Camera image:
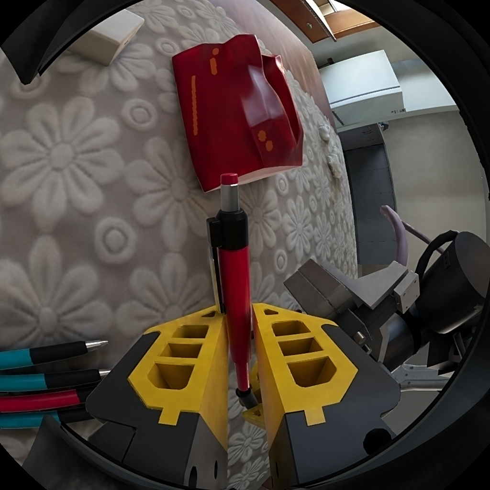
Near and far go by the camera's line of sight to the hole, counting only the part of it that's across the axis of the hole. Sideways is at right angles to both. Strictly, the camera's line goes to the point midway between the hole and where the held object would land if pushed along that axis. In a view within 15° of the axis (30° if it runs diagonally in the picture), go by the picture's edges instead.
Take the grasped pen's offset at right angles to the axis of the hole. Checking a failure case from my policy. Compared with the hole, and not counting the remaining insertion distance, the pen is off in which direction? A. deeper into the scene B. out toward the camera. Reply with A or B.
B
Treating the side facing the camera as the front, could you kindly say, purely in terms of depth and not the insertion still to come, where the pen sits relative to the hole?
In front of it
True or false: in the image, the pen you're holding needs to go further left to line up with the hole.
True
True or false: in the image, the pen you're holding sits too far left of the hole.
False
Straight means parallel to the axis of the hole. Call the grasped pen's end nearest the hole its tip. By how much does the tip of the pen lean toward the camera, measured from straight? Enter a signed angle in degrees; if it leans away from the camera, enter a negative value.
-7°
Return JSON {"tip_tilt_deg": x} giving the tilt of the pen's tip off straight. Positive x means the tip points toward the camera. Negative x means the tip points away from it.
{"tip_tilt_deg": -7}
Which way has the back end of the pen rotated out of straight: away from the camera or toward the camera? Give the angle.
Toward the camera, 7°
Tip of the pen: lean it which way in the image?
Right
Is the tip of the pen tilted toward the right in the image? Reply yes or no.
no
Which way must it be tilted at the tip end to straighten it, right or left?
right
